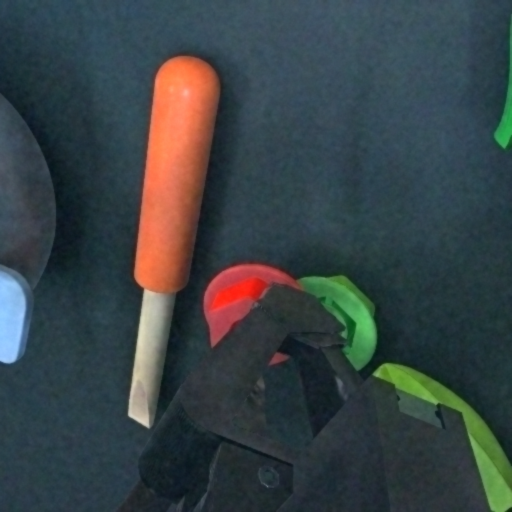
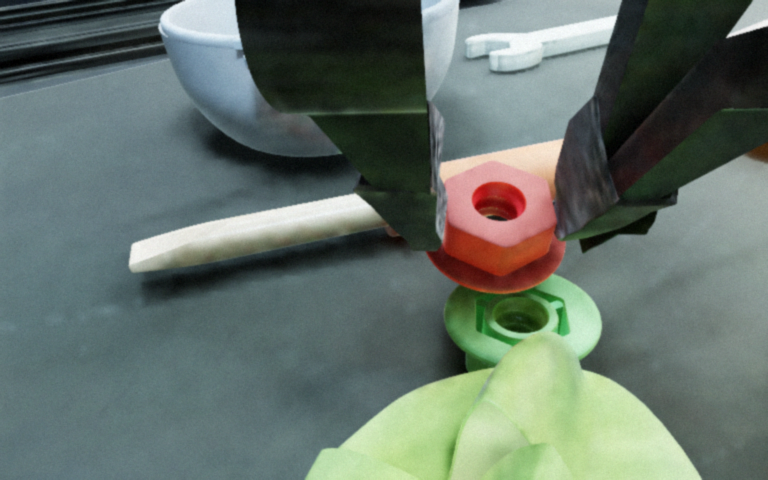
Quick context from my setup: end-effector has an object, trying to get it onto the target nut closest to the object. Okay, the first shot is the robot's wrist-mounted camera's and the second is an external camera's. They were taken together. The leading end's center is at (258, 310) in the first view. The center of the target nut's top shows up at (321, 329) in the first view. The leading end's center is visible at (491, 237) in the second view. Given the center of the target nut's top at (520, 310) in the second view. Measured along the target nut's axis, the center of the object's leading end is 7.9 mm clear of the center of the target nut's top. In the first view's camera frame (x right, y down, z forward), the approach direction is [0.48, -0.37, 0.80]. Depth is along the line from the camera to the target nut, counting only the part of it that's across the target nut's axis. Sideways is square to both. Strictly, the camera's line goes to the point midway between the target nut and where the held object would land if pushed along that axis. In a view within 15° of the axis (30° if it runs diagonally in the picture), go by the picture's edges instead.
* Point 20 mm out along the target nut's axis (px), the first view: (294, 362)
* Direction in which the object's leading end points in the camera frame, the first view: [0.21, -0.50, 0.84]
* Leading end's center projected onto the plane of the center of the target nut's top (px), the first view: (270, 299)

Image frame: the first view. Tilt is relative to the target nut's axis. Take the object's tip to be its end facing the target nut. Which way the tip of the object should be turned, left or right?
It should be turned to the right.

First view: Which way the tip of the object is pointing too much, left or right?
It points too much to the left.
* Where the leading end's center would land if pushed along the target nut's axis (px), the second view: (491, 263)
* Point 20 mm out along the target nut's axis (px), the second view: (526, 235)
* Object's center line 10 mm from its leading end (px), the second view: (497, 209)
